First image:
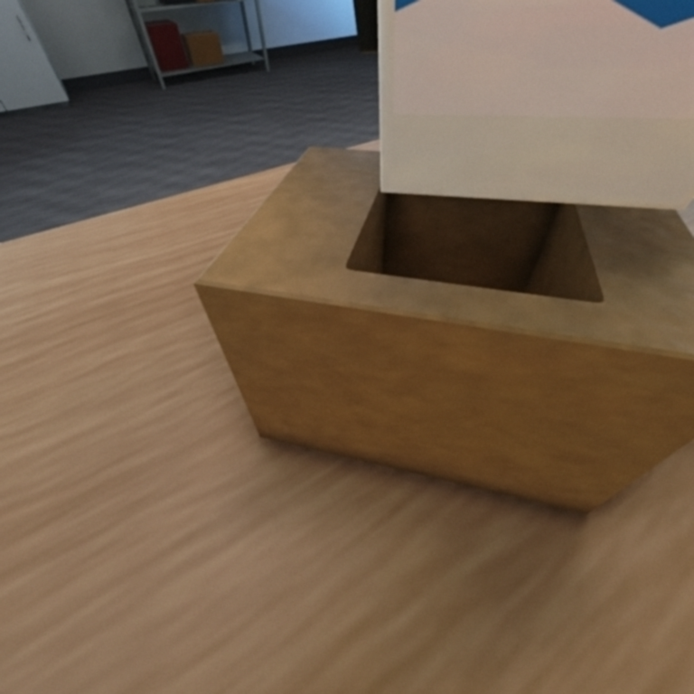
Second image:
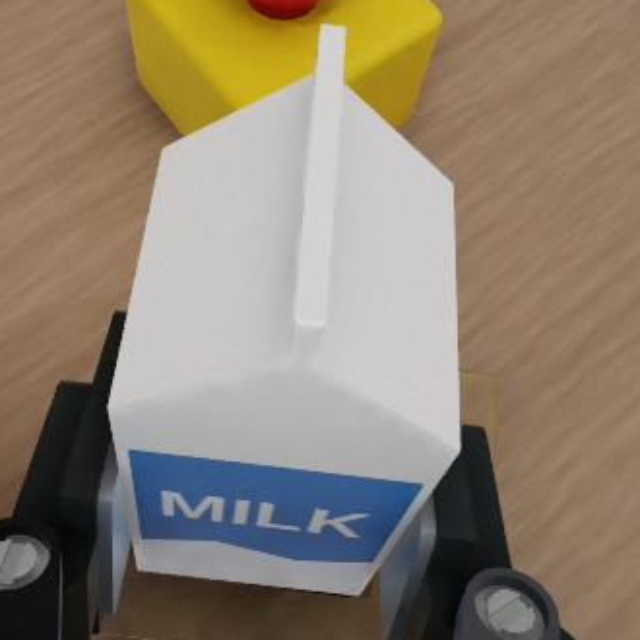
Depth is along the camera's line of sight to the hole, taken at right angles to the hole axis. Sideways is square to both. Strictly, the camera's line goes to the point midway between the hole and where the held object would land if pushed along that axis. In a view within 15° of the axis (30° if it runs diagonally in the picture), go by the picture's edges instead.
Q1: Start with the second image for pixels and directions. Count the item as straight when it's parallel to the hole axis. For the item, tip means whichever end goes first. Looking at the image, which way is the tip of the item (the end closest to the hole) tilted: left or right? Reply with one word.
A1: left
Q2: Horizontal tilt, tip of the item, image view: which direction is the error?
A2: Left
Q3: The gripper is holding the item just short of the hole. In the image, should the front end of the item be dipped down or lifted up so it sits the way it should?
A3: up
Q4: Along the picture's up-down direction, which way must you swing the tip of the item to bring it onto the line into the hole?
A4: Upward
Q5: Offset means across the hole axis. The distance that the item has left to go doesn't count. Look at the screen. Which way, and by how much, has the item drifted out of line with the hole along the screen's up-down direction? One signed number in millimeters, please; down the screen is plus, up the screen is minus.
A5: +2 mm
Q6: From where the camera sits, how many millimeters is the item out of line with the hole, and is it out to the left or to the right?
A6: 5 mm, to the left
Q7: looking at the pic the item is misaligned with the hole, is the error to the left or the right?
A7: to the left
